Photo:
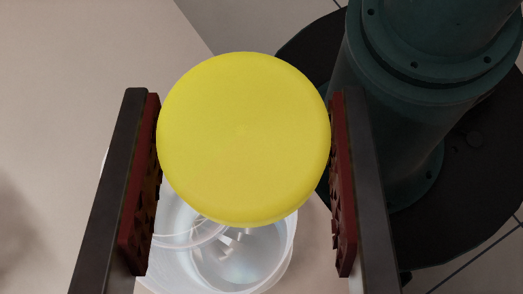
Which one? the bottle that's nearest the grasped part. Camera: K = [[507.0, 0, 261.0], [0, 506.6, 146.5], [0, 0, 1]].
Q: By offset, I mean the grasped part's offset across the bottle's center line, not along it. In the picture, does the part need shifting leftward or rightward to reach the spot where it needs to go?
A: It needs shifting leftward.

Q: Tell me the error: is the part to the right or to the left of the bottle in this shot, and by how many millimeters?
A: To the right, 22 millimeters

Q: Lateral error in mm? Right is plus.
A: 22 mm

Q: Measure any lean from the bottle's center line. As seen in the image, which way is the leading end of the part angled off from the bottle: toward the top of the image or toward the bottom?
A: top

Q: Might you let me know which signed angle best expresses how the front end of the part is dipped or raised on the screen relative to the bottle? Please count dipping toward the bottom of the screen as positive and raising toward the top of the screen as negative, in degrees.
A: -3.2°

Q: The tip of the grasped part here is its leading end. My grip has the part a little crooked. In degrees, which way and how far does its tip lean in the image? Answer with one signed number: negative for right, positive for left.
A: 1.8°

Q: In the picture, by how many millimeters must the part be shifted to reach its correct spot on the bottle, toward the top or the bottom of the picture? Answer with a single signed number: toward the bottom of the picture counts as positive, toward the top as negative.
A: +5 mm

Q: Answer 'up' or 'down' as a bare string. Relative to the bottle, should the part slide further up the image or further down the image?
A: down
